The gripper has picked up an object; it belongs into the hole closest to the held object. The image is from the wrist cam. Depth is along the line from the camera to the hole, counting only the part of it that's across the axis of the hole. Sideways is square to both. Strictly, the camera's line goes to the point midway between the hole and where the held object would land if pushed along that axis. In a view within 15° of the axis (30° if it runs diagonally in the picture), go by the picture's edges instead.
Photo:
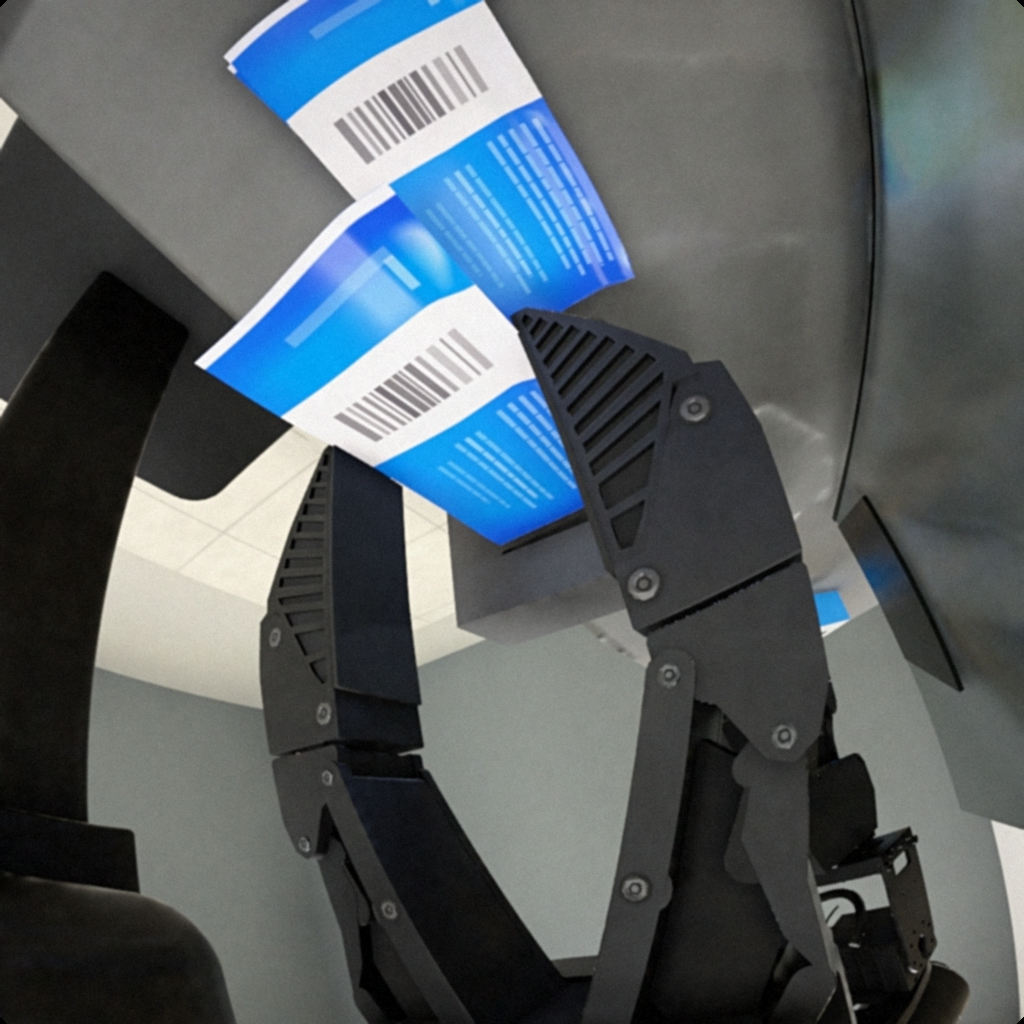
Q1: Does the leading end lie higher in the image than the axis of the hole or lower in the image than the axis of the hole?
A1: Higher
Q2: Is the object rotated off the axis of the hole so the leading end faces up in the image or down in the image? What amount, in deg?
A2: 3° up
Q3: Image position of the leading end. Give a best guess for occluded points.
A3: (566, 515)
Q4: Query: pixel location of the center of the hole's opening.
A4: (568, 523)
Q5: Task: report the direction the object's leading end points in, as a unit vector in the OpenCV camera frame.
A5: [0.51, 0.35, 0.79]
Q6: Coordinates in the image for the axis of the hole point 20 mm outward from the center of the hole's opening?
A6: (544, 500)
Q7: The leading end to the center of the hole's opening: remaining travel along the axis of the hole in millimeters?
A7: 4.0 mm
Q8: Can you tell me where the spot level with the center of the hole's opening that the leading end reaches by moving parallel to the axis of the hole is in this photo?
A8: (571, 519)
